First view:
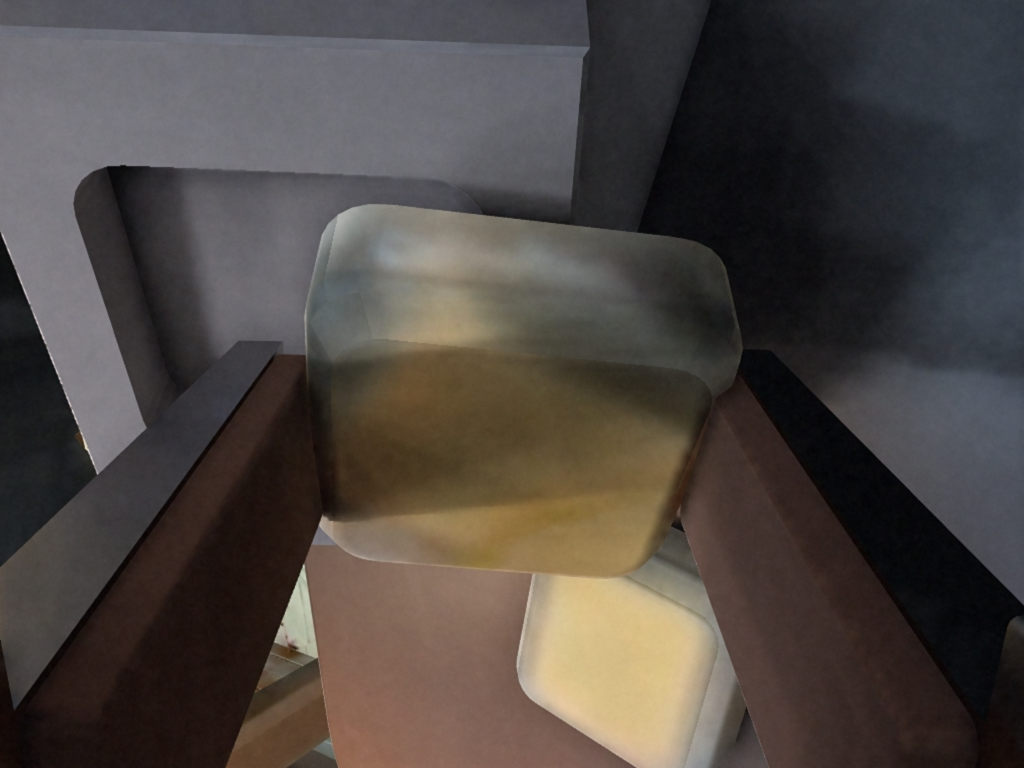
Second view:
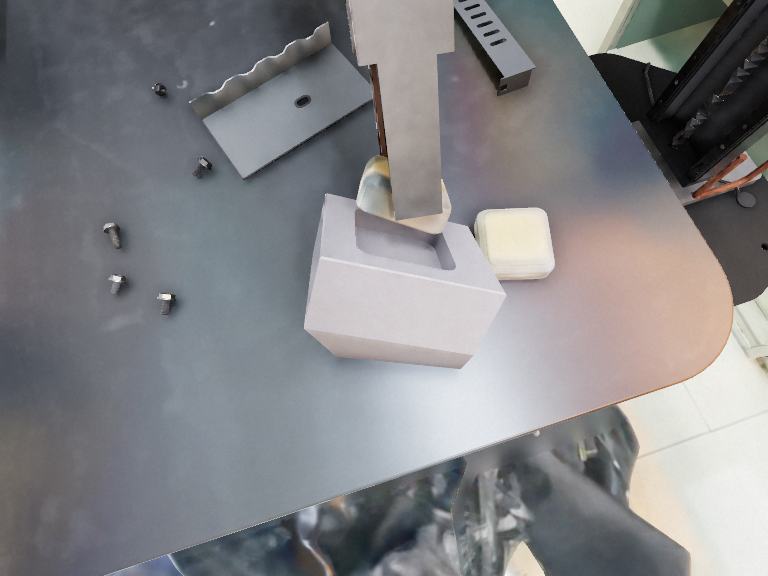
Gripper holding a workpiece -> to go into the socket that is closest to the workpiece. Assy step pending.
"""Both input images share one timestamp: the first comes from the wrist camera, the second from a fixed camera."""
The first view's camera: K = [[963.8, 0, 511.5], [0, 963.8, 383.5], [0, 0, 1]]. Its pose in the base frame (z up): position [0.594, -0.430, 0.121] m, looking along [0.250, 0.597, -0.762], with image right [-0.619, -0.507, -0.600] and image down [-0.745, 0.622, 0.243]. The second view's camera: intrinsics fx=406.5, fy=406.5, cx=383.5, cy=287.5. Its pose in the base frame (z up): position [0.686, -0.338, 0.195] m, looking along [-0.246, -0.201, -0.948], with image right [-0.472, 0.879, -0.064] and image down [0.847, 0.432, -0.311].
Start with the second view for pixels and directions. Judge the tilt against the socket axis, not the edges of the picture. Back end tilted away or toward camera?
away
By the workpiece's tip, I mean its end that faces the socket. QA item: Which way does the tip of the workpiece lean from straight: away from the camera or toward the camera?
The tip leans 1.7° toward the camera.
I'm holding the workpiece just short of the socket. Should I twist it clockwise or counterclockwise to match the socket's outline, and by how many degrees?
Counterclockwise, 5.8 degrees.
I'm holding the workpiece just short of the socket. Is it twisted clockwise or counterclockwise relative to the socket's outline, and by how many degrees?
Clockwise, 5.8 degrees.
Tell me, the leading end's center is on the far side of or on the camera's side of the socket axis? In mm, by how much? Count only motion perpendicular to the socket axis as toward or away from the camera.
Far side, 18.9 mm
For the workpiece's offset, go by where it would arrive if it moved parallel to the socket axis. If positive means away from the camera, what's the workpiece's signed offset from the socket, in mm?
+18.9 mm
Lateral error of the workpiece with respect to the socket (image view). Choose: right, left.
Left
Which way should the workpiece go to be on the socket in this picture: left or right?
right
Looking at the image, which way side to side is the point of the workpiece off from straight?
Left
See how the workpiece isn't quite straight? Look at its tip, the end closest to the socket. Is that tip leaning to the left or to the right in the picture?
Left
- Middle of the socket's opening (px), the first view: (299, 336)
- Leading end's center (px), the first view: (508, 362)
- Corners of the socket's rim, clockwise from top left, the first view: (57, 163), (488, 178), (484, 468), (155, 456)
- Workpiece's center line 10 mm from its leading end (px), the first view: (507, 446)
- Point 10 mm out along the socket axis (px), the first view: (278, 411)
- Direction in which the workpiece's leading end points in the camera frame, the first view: [0.01, -0.73, 0.69]
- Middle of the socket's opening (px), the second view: (403, 237)
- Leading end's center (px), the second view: (398, 207)
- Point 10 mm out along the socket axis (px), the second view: (411, 212)
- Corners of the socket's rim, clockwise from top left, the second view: (353, 206), (439, 226), (459, 273), (356, 251)
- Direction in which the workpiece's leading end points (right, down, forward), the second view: [-0.33, 0.80, 0.50]
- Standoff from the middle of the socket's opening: 3.0 mm
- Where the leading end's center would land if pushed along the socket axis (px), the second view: (396, 214)
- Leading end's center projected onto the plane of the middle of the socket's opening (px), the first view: (509, 340)
